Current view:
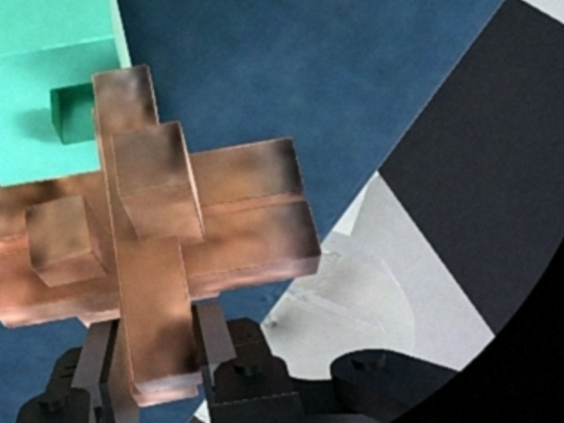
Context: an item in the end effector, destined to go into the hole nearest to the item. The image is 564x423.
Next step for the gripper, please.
Shift the item 10.5 mm to the left and 6.1 mm away from the viewer. Then push it straight in.
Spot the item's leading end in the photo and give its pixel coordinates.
(122, 98)
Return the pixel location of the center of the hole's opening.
(82, 114)
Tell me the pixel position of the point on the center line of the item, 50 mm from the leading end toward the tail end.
(149, 286)
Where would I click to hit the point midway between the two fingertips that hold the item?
(163, 366)
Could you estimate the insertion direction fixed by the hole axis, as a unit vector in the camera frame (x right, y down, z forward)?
[-0.13, -0.87, 0.47]
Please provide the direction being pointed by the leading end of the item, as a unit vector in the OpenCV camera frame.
[-0.14, -0.87, 0.48]
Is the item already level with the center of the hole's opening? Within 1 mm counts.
yes
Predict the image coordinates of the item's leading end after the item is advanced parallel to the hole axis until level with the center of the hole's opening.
(122, 98)
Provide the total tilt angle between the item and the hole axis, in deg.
1°
